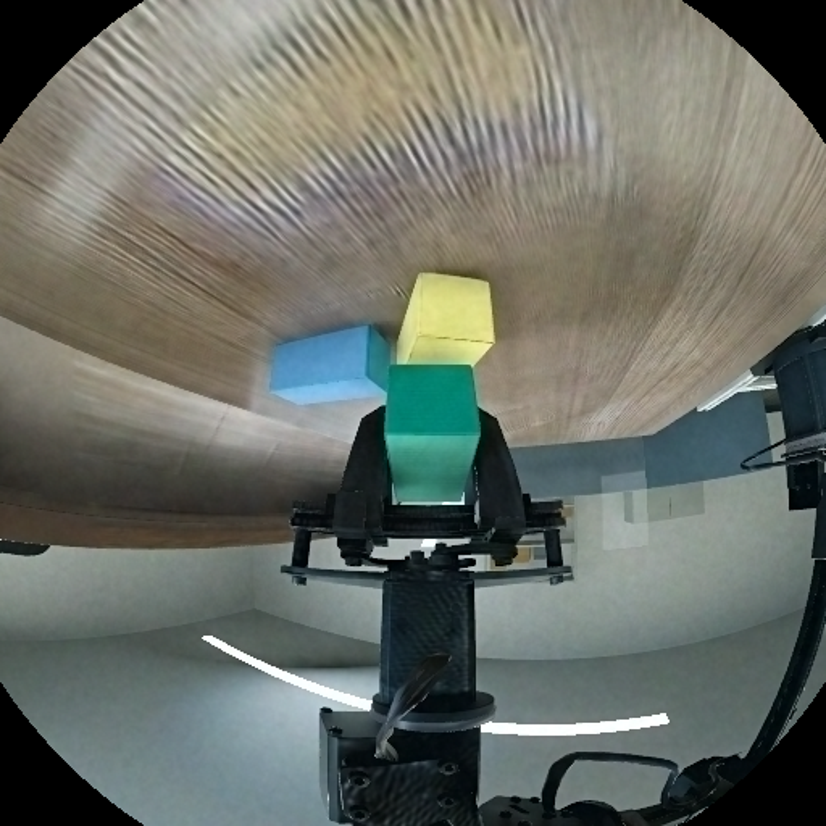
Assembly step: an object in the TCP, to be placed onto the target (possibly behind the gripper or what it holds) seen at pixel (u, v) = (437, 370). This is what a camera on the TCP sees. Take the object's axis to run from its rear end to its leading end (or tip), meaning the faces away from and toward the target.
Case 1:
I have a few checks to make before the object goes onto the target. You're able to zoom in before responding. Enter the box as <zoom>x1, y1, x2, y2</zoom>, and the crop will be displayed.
<zoom>280, 250, 550, 520</zoom>
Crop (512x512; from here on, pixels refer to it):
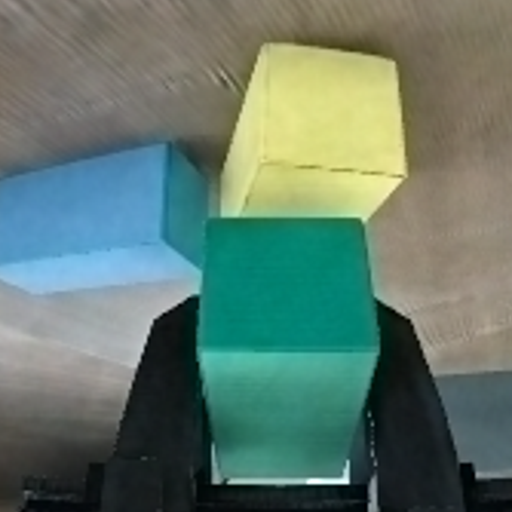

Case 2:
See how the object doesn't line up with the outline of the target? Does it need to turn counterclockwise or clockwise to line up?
clockwise

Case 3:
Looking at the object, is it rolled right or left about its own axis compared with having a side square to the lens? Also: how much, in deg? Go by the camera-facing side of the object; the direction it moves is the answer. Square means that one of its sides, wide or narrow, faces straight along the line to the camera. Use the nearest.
right, 1°

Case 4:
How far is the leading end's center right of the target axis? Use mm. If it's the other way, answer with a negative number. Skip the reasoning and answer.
-3.7

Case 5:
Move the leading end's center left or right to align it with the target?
right

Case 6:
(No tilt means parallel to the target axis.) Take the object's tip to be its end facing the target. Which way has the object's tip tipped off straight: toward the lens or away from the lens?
Away from the lens, by 20°.
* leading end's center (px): (282, 309)
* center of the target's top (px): (297, 229)
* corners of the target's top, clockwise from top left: (259, 161), (410, 176), (322, 273), (217, 267)
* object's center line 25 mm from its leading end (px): (283, 412)
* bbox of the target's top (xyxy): [217, 161, 410, 273]
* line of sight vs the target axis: 68°
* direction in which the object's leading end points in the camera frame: [0.02, -0.82, 0.57]
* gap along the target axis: 17.9 mm
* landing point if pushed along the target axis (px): (281, 232)
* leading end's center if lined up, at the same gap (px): (299, 306)
